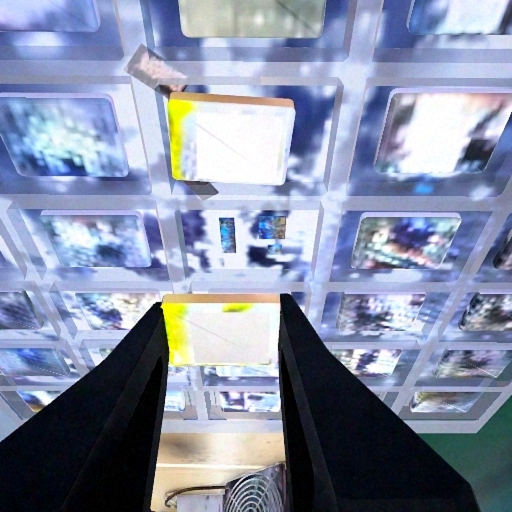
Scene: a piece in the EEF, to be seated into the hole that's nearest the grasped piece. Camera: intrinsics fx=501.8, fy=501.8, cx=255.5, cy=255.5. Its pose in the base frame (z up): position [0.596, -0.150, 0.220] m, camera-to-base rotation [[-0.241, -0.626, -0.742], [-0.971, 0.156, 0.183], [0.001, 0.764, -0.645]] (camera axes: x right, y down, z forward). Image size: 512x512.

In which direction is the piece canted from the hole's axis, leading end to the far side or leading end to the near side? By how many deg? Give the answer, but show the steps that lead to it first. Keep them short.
Leading end at [223, 324]
10 mm back along its center line: [222, 352]
If it were straight, that would be at [222, 355]
The difference has a component of 3.0 px to the near side
At about 1.82 px/mm, that's 3.0 / 1.82 = 1.6 mm
Its rear end leans asin(1.6 / 10) = 9° that way, so its leading end points to the far side
Answer: far side, 9 degrees
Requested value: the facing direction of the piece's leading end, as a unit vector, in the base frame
[-0.15, 0.05, -0.99]
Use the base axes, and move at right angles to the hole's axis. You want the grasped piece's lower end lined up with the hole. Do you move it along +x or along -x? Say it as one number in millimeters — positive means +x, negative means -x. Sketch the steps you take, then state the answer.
Move right ≈ 7.3 mm, along [-0.28, -0.96, 0.00]
Move to the far side ≈ 4.4 mm, along [-0.96, 0.28, 0.00]
x: 7.3 × -0.28 + 4.4 × -0.96 = -6.3 mm
Answer: -6.3
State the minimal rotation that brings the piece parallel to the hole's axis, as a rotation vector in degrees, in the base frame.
[-3, -9, 0]
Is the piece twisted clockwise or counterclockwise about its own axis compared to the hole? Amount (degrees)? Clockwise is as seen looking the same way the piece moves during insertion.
0 degrees
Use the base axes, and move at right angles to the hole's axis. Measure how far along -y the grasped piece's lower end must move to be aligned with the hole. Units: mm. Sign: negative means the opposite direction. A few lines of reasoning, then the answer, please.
Move right ≈ 7.3 mm, along [-0.28, -0.96, 0.00]
Move to the far side ≈ 4.4 mm, along [-0.96, 0.28, 0.00]
y: 7.3 × -0.96 + 4.4 × 0.28 = -5.8 mm
Answer: 5.8
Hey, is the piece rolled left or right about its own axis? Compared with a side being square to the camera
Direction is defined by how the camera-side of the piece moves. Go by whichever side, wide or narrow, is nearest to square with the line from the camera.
left
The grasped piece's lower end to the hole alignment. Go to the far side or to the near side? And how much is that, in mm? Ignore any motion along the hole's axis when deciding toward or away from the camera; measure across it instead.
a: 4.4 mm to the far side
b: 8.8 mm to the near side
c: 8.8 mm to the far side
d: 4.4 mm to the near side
a
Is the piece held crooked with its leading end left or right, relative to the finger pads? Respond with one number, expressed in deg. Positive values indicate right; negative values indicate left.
0
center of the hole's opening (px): [249, 248]
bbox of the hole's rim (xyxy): [173, 209, 324, 281]
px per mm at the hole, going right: 3.0
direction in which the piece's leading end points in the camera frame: [-0.01, -0.65, 0.76]
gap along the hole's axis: 32.7 mm
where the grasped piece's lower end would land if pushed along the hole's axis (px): [227, 239]
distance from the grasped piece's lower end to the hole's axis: 8.5 mm
